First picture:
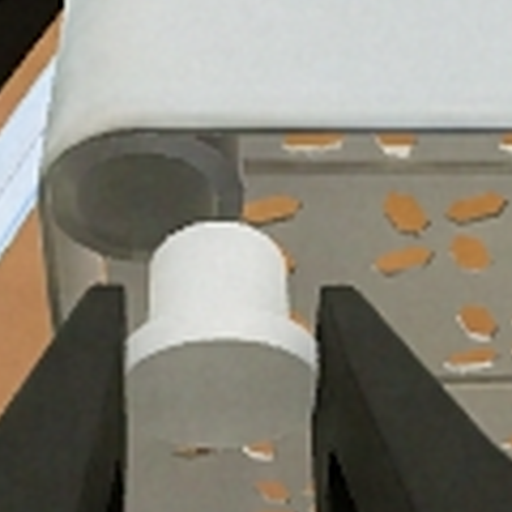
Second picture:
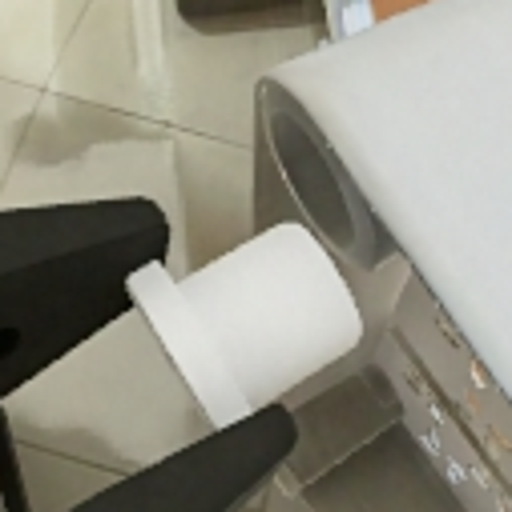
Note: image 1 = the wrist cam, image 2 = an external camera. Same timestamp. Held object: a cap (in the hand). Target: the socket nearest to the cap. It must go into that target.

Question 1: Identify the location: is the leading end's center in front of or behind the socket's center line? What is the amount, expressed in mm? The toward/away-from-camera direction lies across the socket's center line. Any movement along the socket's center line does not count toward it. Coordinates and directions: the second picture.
Behind, 3.3 mm
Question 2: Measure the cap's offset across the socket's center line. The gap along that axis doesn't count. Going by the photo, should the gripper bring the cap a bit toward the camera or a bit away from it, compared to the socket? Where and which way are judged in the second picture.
A bit toward the camera, 3.3 mm.
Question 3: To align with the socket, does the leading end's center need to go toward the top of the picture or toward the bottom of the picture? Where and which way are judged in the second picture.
Up
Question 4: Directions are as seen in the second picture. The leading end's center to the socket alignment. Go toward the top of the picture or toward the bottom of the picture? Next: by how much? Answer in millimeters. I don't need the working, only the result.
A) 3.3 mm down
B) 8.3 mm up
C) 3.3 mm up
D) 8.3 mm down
B
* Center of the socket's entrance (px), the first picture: [144, 203]
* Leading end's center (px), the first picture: [217, 261]
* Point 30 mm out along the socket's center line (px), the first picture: [139, 476]
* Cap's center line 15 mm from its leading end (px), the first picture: [220, 390]
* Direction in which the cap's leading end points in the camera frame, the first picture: [-0.01, -0.67, 0.75]
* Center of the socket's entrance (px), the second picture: [312, 181]
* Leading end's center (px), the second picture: [326, 279]
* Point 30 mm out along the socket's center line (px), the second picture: [13, 359]
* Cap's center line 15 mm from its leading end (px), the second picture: [185, 366]
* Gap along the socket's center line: 2.6 mm
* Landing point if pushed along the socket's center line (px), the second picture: [349, 265]
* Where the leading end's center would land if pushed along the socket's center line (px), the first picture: [217, 240]
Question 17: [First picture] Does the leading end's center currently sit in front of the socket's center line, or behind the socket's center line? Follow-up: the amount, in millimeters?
Behind, 5.5 mm
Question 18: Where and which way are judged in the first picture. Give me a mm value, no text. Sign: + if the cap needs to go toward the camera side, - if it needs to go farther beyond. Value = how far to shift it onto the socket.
5.5
